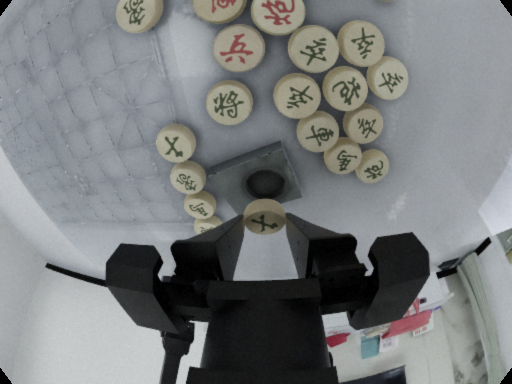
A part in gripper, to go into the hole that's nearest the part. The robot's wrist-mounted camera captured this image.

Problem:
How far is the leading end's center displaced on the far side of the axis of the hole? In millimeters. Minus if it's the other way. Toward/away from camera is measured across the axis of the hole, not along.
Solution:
5.2
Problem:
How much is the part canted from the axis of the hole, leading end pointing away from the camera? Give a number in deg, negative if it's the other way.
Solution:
-0.5
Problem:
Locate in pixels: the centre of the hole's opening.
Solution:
(265, 185)
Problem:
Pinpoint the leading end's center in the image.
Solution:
(264, 211)
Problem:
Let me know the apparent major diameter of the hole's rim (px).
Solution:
40
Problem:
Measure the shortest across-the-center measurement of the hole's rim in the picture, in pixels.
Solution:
30
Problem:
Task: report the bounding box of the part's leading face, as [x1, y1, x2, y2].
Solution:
[244, 198, 284, 223]
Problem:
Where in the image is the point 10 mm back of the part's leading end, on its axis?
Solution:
(264, 220)
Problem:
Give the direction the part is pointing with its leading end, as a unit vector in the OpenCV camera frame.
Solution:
[0.02, -0.70, 0.72]
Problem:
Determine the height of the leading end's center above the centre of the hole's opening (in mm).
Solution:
28.6
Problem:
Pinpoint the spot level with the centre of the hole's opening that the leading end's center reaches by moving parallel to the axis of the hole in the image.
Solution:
(264, 189)
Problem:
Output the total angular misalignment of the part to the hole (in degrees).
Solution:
0.7
